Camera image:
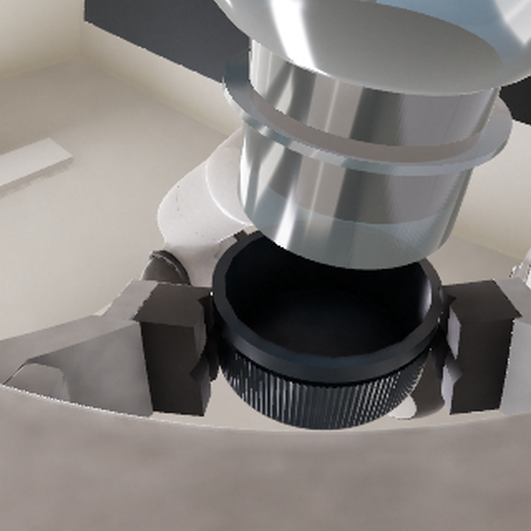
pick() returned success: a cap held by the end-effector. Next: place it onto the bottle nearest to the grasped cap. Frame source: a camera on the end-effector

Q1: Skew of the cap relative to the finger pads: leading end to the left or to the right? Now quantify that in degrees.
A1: Right, 4.2 degrees

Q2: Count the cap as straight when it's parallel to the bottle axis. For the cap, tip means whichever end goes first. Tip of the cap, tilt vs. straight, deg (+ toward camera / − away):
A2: -3.2°

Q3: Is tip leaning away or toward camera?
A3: away

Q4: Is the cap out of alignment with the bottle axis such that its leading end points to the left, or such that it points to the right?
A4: Left

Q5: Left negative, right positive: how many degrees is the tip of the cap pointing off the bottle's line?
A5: -5.4°

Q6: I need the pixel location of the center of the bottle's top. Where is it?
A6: [347, 193]

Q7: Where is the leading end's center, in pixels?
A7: [328, 281]

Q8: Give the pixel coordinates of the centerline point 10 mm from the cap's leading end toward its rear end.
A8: [324, 321]

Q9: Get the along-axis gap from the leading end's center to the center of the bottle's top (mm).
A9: 19 mm

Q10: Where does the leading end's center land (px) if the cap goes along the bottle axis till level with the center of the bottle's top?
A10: [350, 192]

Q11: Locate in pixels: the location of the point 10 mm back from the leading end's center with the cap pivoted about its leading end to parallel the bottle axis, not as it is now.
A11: [319, 318]

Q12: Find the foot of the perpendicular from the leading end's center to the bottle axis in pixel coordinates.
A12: [326, 283]
